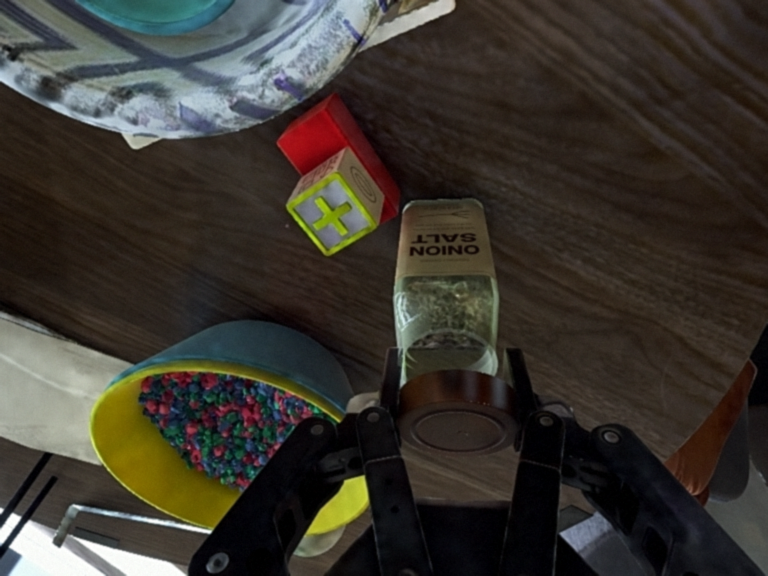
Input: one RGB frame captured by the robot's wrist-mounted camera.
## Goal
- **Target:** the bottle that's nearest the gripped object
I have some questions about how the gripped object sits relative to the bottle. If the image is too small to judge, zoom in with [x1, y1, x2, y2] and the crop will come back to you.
[360, 260, 600, 500]
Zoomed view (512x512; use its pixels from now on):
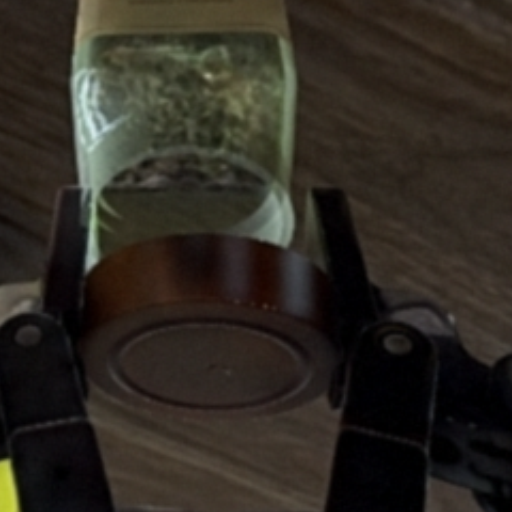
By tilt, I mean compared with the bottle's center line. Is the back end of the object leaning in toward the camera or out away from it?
away
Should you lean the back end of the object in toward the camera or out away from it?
toward
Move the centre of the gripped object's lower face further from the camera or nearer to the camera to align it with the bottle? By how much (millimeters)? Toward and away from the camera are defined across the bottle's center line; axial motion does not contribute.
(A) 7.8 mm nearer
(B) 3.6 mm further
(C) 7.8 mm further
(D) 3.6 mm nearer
A
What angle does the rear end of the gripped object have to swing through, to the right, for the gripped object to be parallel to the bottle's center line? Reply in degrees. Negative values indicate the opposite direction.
1
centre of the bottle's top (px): (185, 225)
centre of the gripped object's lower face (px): (206, 302)
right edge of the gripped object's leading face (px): (338, 303)
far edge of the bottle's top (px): (189, 296)
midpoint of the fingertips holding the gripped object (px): (199, 216)
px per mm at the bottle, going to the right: 5.6
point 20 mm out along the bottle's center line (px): (188, 313)
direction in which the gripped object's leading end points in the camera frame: [0.08, -0.73, 0.68]
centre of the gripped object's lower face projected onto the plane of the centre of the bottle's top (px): (204, 254)
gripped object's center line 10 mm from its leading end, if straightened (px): (208, 349)
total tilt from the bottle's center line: 11°
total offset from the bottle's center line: 8.4 mm
